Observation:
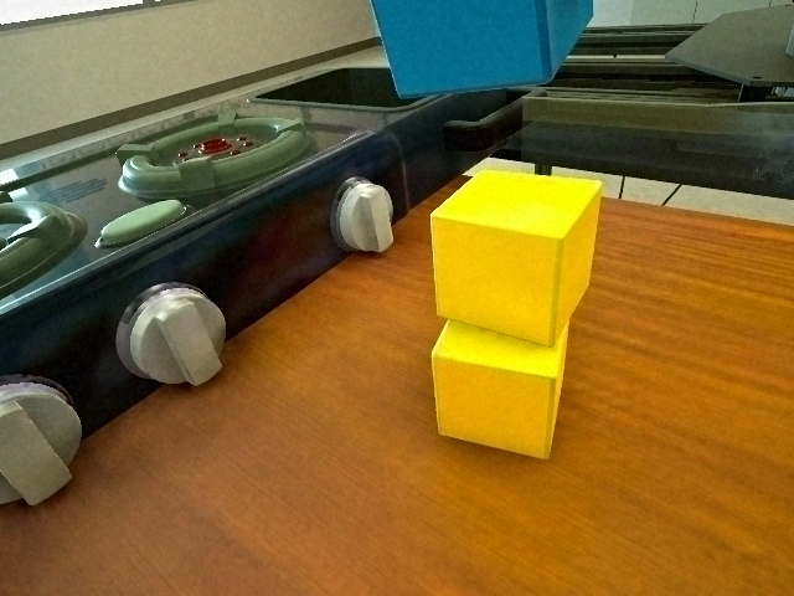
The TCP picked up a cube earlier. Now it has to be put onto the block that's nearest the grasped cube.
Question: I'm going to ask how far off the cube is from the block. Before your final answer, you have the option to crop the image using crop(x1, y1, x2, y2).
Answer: crop(300, 0, 740, 440)
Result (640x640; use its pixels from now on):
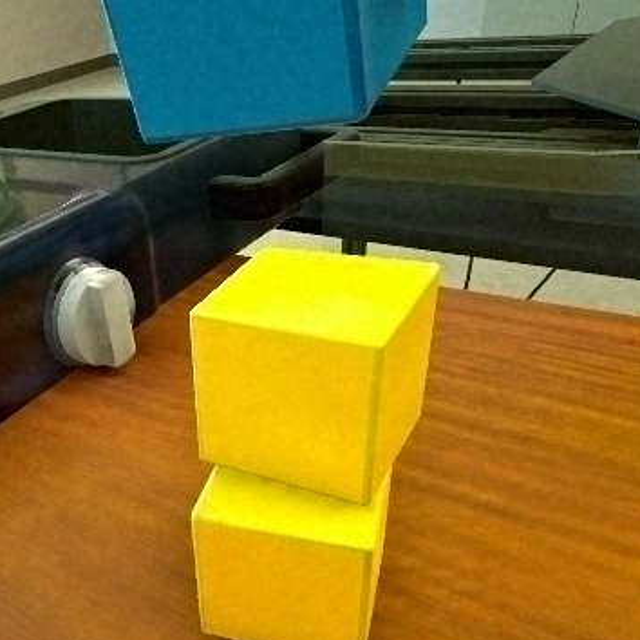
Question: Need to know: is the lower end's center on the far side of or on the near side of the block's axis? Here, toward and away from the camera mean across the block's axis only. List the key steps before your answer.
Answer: Lower end at (284, 86), block at (315, 286)
Gap along the axis ≈ 29.2 mm
Pushed straight on, it lands at (285, 292)
Its miss has a component of 5.0 px to the near side
Scale that way ≈ 2.68 px/mm
Offset = 5.0 / 2.68 = 1.9 mm
=> Near side
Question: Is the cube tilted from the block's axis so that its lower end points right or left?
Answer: Right
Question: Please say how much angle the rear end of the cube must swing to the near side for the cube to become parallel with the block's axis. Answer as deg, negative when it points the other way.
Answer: -9
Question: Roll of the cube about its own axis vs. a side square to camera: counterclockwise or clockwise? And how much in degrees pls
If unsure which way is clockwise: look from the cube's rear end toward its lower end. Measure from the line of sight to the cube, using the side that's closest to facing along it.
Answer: Clockwise, 24°
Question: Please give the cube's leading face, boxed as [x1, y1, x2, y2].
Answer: [140, 24, 429, 147]
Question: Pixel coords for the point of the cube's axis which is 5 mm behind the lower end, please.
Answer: (278, 45)
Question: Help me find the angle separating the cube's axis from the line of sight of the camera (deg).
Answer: 72°
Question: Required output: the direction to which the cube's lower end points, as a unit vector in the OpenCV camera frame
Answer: [0.30, 0.70, 0.65]
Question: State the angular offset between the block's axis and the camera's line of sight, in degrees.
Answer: 66°
